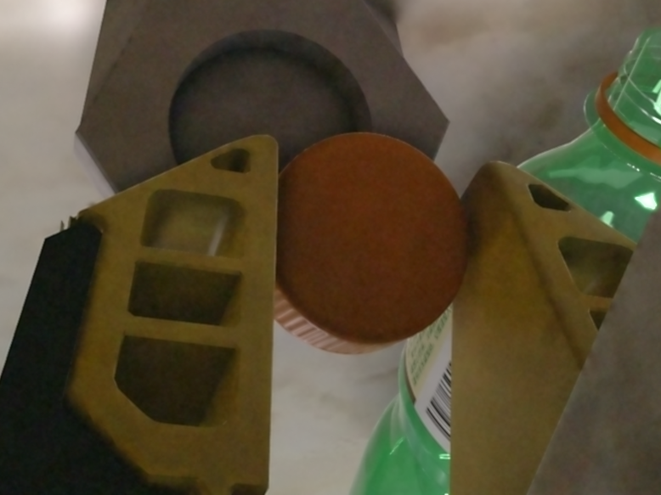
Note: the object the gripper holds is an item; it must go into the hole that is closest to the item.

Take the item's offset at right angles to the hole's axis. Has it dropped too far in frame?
Yes
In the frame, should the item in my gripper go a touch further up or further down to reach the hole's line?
up
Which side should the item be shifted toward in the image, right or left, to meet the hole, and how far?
Left, 11.4 mm
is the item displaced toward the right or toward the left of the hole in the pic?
toward the right
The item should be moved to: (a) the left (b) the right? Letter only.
a
